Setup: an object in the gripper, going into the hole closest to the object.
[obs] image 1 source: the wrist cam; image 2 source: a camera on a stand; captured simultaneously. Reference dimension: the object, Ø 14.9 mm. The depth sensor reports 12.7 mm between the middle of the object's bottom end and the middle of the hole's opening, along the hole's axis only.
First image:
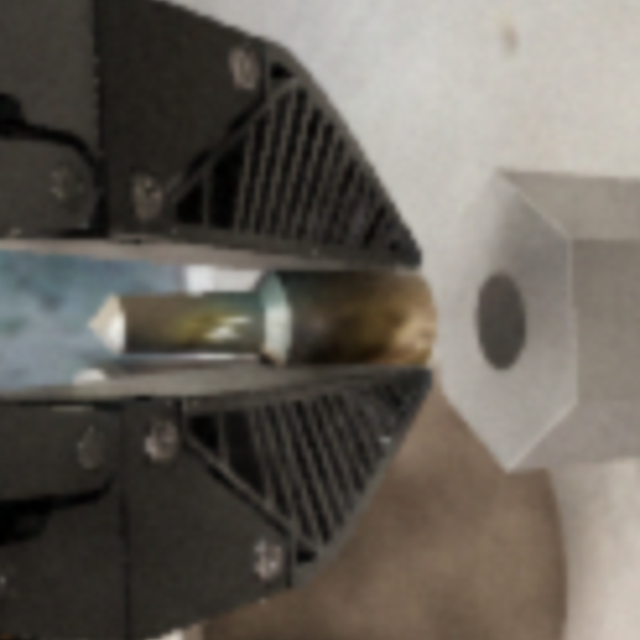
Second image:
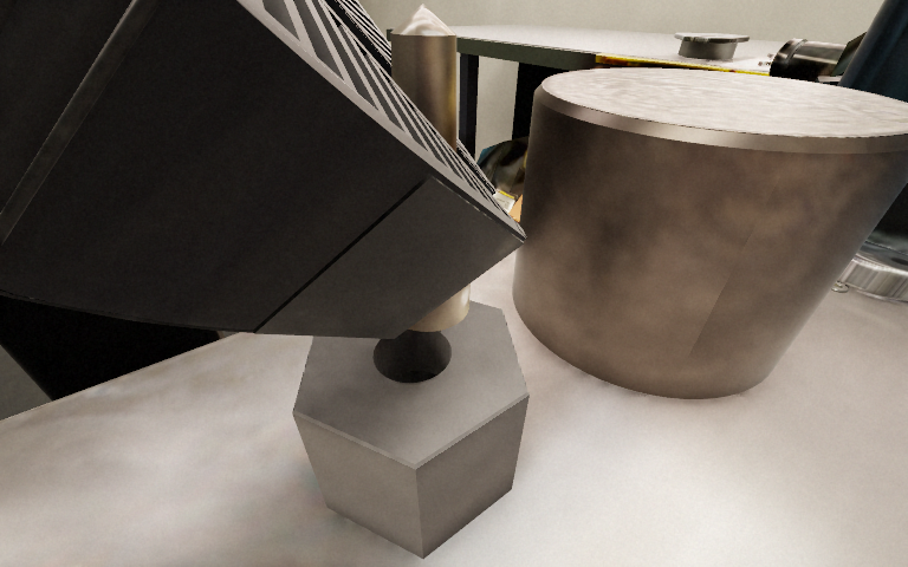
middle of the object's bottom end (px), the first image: (414, 318)
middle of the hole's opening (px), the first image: (500, 321)
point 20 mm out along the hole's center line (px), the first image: (378, 323)
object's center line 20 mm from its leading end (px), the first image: (282, 321)
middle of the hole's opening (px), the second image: (412, 352)
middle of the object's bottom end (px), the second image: (428, 304)
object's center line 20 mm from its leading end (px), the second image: (426, 201)
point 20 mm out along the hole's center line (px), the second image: (406, 269)
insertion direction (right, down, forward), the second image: [-0.01, 0.81, 0.58]
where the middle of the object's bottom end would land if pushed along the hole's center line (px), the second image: (430, 353)
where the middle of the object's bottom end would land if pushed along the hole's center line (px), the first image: (489, 317)
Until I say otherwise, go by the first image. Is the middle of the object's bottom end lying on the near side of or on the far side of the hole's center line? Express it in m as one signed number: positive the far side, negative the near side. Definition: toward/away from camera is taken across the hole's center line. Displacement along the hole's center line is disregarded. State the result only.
+0.0035
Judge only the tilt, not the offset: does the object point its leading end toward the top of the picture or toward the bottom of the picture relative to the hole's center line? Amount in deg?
up, 1°
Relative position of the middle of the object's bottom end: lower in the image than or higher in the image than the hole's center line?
higher
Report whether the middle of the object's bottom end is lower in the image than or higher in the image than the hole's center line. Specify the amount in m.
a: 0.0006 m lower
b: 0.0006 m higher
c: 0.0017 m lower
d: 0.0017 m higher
b
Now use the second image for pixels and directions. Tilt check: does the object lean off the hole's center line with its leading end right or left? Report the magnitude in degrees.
left, 1°
